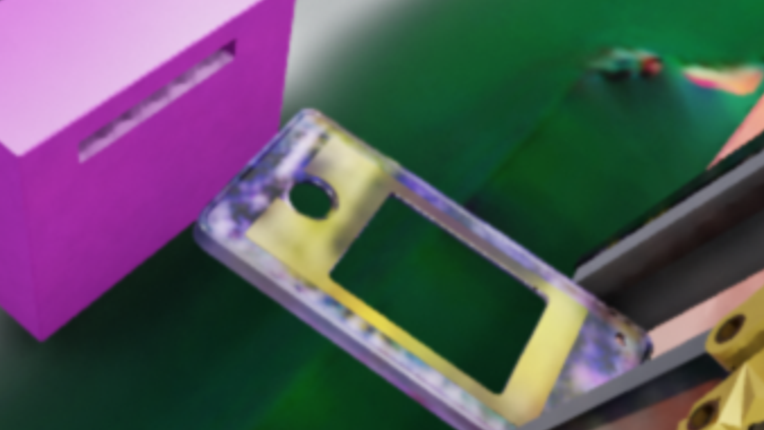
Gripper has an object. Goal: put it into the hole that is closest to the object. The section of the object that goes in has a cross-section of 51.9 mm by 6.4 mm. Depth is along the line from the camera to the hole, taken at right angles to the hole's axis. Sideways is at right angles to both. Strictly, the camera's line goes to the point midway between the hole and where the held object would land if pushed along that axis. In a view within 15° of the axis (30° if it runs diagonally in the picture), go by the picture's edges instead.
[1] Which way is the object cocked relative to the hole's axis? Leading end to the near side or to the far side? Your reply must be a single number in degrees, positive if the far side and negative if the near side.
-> -12

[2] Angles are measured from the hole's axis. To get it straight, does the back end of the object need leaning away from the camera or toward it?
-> Toward the camera

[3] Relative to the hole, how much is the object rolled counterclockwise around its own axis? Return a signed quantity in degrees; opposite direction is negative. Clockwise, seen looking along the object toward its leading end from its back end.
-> -7
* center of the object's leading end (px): [250, 164]
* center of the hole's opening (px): [161, 97]
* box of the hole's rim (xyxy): [77, 37, 236, 164]
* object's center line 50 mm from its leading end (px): [424, 284]
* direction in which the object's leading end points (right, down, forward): [-0.83, -0.54, 0.14]
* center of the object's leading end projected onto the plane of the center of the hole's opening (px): [160, 99]
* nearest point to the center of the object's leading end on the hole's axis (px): [251, 163]
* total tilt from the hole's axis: 12°
